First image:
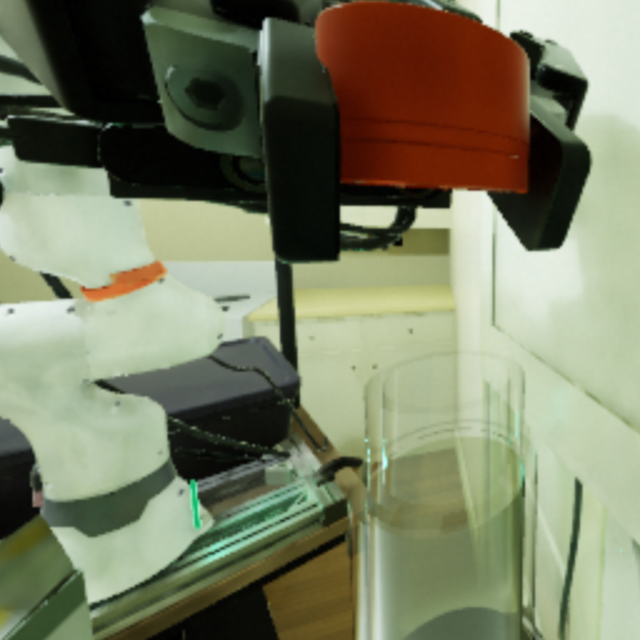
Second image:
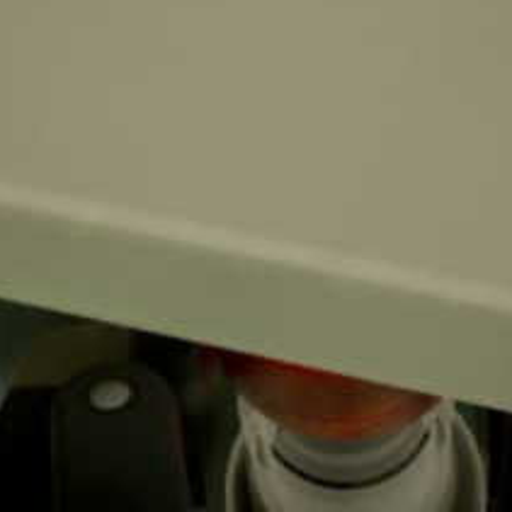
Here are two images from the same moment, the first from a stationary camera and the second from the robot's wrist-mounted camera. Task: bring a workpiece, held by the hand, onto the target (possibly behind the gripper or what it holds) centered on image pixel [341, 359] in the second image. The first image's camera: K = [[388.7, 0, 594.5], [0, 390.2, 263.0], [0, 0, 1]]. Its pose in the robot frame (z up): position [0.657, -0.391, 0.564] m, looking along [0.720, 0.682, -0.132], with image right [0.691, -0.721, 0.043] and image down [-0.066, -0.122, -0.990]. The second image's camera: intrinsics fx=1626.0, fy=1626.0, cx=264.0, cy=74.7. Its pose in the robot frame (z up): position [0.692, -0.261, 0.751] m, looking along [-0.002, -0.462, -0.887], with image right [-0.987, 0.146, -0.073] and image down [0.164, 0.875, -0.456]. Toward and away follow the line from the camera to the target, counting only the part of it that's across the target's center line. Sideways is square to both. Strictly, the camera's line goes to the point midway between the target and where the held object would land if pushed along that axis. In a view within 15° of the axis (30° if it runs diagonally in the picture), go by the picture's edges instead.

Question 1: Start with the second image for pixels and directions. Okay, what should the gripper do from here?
Move the workpiece 4.1 mm away from the camera. Then push it straight on.

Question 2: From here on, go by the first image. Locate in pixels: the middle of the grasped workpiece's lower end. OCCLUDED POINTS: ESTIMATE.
(434, 187)

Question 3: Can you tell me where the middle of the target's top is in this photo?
(449, 376)

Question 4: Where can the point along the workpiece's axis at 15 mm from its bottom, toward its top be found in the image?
(433, 95)

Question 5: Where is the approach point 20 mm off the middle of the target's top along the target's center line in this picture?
(449, 264)

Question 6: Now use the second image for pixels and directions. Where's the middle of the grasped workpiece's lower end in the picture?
(342, 309)

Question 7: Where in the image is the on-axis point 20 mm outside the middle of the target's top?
(336, 312)

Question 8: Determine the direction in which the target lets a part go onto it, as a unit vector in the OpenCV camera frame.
[0.07, 0.46, 0.89]

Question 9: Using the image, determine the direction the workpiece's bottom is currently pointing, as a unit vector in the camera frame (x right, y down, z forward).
[0.06, 0.48, 0.88]

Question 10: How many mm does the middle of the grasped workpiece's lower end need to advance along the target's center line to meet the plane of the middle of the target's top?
32.7 mm

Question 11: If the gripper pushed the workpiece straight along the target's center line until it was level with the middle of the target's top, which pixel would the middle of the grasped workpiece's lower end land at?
(350, 388)

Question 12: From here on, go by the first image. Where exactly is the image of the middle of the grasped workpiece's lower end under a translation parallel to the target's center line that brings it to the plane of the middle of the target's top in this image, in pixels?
(436, 370)

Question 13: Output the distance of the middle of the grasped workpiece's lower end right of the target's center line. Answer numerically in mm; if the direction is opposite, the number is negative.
-2.2

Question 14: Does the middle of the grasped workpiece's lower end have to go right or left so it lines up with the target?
Right
